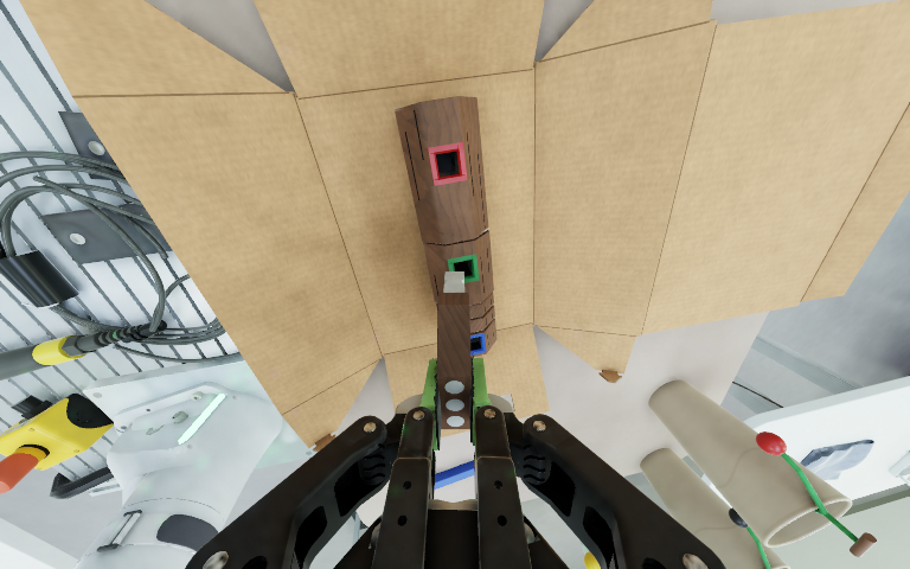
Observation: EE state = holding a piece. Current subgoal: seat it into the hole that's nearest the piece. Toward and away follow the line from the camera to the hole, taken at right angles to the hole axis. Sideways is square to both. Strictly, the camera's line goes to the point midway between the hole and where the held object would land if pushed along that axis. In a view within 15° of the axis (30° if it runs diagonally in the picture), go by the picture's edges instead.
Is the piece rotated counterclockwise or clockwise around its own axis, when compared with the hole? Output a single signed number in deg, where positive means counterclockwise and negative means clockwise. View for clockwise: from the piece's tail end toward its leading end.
-6

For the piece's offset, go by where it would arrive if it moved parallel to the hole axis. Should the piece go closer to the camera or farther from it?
Farther

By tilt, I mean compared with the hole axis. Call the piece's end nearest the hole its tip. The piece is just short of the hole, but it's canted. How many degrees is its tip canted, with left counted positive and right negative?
-10°
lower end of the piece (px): (454, 277)
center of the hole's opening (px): (463, 270)
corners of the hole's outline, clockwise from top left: (452, 263), (472, 259), (474, 276), (455, 280)
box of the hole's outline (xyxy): [452, 259, 474, 280]
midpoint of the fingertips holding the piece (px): (455, 373)
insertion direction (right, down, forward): [-0.17, -0.44, 0.88]
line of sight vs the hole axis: 26°
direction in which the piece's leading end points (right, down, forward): [0.01, -0.49, 0.87]
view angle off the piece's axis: 28°
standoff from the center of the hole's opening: 15.7 mm
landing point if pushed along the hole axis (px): (451, 268)
